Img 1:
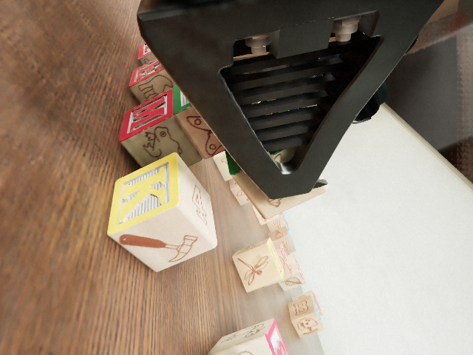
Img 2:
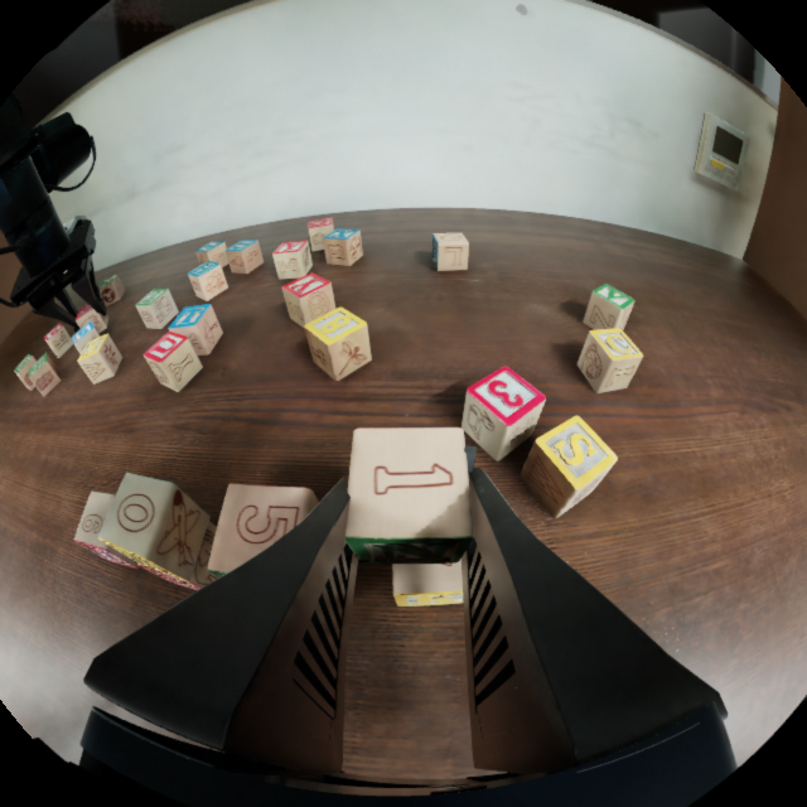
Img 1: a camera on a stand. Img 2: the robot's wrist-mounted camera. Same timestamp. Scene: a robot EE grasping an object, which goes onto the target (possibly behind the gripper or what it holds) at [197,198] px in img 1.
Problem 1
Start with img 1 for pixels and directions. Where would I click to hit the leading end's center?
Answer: (242, 176)
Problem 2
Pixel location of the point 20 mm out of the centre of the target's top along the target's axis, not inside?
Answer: (242, 178)
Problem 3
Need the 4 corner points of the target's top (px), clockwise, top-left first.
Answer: (176, 150), (210, 194), (218, 247), (179, 203)
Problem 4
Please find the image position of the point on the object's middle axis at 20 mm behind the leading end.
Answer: (284, 154)
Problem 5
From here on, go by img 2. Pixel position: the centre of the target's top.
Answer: (434, 553)
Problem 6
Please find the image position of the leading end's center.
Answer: (409, 518)
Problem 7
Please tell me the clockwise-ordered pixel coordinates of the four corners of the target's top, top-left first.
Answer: (392, 517), (471, 512), (480, 590), (393, 595)
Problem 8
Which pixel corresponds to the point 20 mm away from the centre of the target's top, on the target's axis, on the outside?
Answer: (437, 534)
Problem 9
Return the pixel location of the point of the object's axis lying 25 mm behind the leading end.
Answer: (408, 486)
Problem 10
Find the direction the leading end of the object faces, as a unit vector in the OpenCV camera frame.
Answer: [0.03, 0.61, 0.79]
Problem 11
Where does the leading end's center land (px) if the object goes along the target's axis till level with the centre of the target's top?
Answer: (410, 537)
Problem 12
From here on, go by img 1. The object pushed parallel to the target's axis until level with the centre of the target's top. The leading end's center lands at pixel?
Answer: (203, 193)
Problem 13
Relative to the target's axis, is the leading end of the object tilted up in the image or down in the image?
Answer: down
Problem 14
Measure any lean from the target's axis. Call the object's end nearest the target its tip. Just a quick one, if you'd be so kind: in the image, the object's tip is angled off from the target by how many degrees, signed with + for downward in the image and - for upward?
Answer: +3°
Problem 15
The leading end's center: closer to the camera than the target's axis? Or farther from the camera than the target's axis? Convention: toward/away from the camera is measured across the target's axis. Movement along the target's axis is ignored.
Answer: farther
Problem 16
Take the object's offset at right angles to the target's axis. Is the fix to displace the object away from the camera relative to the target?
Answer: No
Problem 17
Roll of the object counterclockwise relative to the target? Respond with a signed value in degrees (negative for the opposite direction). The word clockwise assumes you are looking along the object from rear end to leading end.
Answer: -2
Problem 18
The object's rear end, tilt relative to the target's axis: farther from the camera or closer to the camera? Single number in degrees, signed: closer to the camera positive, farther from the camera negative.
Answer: +3
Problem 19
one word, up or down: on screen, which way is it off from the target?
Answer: up
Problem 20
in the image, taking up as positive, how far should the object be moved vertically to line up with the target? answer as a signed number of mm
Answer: -0.8 mm
